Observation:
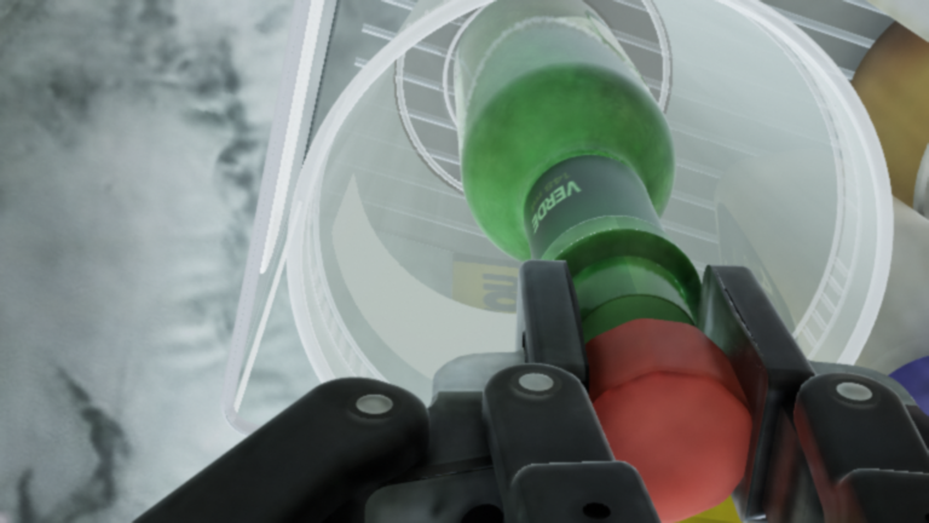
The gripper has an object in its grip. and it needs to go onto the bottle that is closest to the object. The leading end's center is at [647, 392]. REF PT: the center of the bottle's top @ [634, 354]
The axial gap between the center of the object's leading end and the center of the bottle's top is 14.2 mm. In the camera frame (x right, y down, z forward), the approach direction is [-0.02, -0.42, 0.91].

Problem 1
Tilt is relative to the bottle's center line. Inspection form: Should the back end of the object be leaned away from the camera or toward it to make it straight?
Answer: The back end should be leaned 2° away from the camera.
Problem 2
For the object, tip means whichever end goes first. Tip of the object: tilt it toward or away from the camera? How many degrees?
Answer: Toward, 2°
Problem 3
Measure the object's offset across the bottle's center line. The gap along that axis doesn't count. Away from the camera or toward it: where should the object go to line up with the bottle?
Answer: Away from it
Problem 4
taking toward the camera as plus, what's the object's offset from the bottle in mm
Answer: +2 mm
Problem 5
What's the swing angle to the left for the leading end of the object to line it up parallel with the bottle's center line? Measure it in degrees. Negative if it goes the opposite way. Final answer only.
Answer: 0
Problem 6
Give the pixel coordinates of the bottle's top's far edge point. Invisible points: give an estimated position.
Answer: [652, 409]
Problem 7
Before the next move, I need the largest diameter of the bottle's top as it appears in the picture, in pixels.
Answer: 135 px
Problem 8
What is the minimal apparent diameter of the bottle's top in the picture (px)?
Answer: 115 px
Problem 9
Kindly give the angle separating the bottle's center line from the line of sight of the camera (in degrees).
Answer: 31°
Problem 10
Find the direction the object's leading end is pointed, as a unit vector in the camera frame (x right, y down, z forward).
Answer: [-0.01, -0.40, 0.92]
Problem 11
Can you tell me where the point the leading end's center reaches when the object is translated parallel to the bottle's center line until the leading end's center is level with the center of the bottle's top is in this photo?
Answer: [630, 343]
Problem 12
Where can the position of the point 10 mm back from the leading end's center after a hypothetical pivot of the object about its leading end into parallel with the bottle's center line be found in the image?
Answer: [660, 433]
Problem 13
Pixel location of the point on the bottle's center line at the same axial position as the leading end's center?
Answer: [650, 404]
